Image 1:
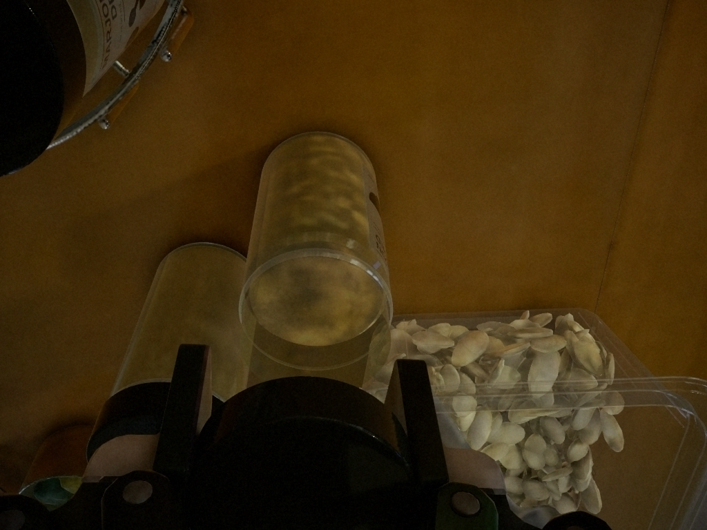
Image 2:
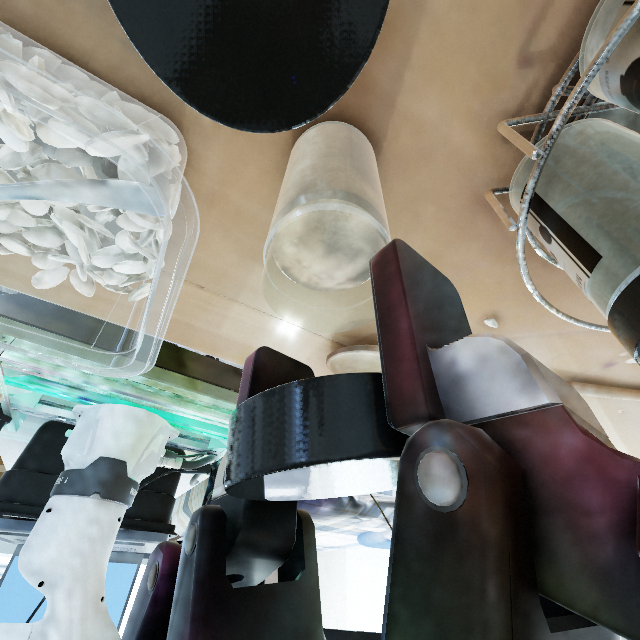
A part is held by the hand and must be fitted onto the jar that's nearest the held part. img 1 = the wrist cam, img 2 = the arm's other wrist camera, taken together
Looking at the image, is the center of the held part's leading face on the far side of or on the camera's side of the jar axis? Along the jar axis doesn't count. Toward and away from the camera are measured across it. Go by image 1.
Camera's side
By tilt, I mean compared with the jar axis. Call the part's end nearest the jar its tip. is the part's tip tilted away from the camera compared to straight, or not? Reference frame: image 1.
yes
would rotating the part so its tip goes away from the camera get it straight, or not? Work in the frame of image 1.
no
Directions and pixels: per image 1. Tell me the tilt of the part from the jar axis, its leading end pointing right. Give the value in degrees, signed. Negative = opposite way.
-1
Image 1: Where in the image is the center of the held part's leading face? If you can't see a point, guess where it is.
[303, 463]
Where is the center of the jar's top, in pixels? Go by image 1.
[315, 344]
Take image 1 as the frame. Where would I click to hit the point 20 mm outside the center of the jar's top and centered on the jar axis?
[313, 402]
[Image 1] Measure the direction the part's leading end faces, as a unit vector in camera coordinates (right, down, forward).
[-0.05, -0.43, 0.90]
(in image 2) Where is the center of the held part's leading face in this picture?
[337, 418]
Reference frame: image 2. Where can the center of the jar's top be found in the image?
[326, 292]
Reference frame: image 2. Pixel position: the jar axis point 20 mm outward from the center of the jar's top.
[324, 345]
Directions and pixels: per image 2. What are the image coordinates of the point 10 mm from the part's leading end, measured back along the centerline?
[343, 469]
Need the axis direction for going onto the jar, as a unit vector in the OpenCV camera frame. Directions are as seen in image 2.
[0.04, -0.74, 0.67]
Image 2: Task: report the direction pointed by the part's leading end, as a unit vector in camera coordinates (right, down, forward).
[-0.09, -0.81, 0.58]
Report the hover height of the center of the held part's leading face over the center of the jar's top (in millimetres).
39.4 mm
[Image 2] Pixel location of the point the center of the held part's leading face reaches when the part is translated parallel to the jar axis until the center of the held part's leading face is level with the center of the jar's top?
[337, 293]
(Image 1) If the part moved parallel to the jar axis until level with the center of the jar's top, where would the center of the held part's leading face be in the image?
[309, 336]
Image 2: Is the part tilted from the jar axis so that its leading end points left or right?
Left
